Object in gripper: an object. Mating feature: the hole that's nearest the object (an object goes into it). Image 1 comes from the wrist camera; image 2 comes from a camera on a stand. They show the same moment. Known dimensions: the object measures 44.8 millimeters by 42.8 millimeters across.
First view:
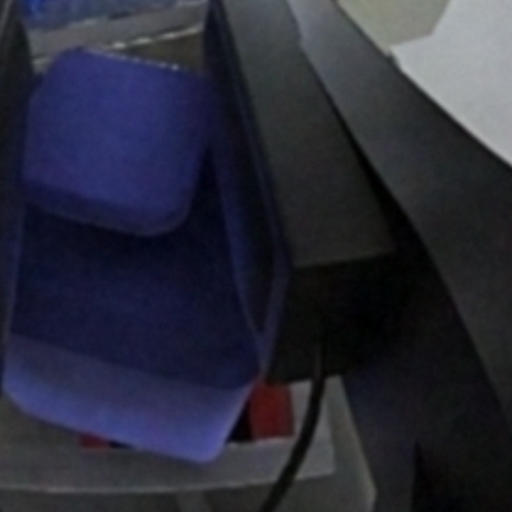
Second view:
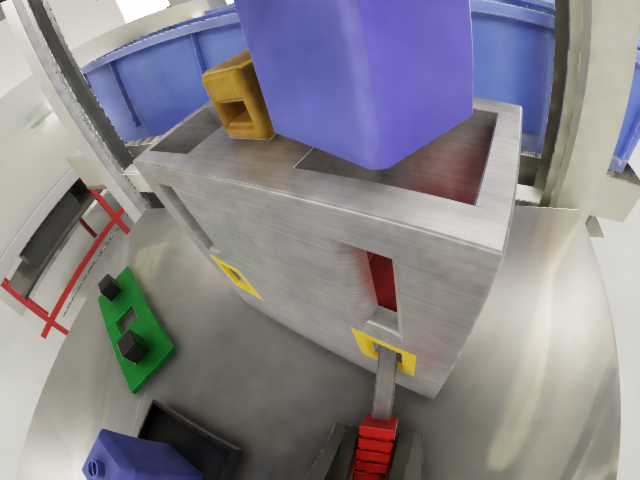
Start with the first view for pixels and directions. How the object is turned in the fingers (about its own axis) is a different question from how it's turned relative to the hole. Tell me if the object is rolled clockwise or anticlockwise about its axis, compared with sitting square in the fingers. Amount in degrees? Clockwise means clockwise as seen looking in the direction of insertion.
Clockwise, 19°
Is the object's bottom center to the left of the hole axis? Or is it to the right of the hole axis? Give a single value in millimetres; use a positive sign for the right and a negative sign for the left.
-10
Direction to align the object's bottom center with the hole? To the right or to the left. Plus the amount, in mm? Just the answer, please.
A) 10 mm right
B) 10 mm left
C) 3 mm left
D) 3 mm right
A
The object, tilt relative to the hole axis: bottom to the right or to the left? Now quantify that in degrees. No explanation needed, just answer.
0°
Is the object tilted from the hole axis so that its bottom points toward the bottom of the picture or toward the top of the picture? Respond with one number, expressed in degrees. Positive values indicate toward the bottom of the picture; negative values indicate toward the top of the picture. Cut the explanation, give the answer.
5
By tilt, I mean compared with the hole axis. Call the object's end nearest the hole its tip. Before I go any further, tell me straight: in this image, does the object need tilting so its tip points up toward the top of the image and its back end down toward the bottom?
Yes
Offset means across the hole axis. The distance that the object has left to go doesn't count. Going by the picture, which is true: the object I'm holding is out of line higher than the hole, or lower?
lower
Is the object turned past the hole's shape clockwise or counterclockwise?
clockwise
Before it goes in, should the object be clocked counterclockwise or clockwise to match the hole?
counterclockwise
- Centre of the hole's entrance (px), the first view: (182, 353)
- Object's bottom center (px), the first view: (140, 355)
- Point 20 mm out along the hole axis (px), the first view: (184, 333)
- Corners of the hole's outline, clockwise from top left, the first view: (81, 268), (272, 259), (295, 436), (80, 448)
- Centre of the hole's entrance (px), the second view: (405, 133)
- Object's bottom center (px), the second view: (371, 118)
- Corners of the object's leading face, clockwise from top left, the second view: (270, 132), (367, 89), (477, 113), (379, 175)
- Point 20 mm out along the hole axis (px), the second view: (396, 65)
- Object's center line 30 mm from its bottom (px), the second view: (354, 14)
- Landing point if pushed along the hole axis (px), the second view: (374, 131)
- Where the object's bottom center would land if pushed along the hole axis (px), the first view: (141, 358)
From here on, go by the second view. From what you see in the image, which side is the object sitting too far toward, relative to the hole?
The left
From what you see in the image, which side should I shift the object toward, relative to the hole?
The right
